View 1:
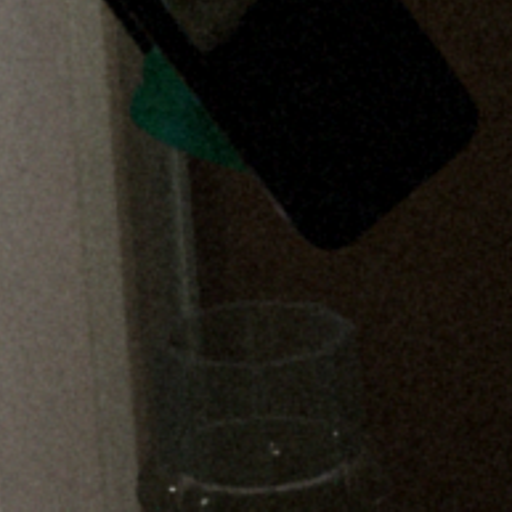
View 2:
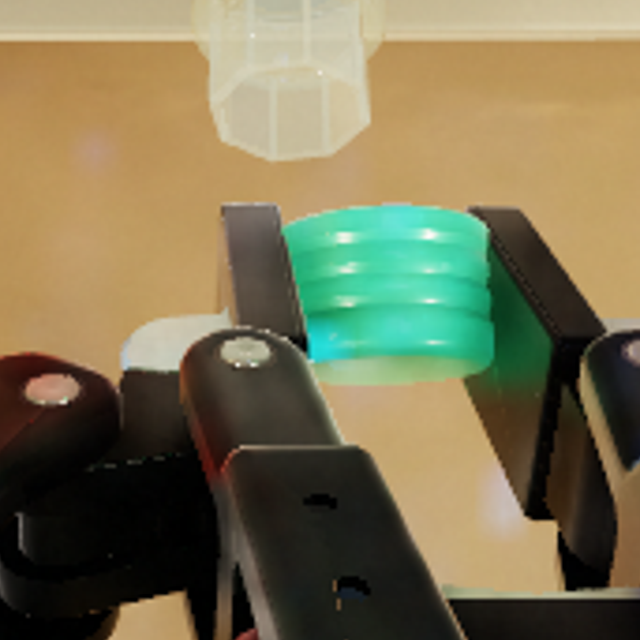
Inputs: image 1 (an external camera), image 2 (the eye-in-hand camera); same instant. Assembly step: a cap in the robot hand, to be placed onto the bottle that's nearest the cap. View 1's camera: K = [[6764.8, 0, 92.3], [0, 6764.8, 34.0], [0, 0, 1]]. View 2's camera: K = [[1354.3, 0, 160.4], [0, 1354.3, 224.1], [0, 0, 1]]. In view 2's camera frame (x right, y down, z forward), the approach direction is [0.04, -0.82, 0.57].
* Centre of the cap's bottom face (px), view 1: [251, 152]
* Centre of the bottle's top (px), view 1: [253, 333]
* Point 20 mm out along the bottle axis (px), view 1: [241, 143]
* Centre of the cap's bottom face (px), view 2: [378, 231]
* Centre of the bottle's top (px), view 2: [290, 112]
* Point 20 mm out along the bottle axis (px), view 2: [292, 244]
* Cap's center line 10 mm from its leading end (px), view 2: [382, 313]
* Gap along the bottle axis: 15.3 mm
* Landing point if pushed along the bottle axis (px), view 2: [372, 132]
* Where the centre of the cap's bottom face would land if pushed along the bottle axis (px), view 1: [260, 295]
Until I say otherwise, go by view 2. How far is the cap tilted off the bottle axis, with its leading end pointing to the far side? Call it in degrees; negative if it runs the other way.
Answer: -20
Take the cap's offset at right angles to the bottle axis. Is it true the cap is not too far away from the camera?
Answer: No
